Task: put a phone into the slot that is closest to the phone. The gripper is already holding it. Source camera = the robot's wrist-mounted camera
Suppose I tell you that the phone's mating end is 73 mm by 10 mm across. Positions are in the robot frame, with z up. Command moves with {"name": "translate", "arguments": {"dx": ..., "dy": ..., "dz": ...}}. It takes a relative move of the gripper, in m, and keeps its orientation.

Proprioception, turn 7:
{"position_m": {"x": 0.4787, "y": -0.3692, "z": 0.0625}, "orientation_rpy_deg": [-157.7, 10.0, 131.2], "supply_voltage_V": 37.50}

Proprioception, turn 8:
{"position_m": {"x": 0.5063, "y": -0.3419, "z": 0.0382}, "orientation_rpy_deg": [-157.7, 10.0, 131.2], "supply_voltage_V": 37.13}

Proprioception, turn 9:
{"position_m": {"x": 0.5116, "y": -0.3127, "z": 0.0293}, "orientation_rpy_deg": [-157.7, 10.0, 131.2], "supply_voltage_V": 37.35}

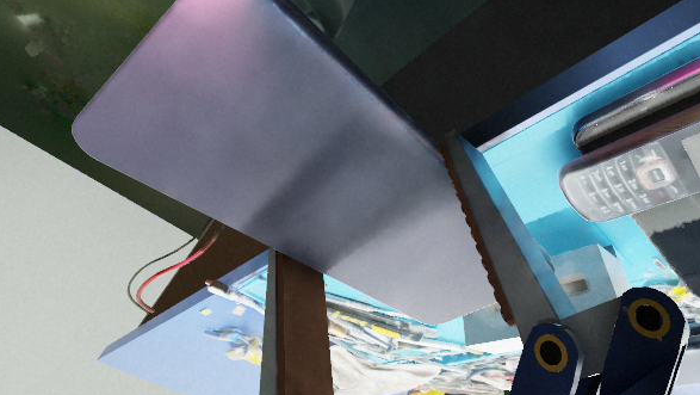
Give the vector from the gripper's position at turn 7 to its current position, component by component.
{"x": 0.0329, "y": 0.0565, "z": -0.0332}
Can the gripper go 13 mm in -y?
{"name": "translate", "arguments": {"dx": 0.0000, "dy": -0.0130, "dz": 0.0000}}
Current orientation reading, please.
[-157.7, 10.0, 131.2]
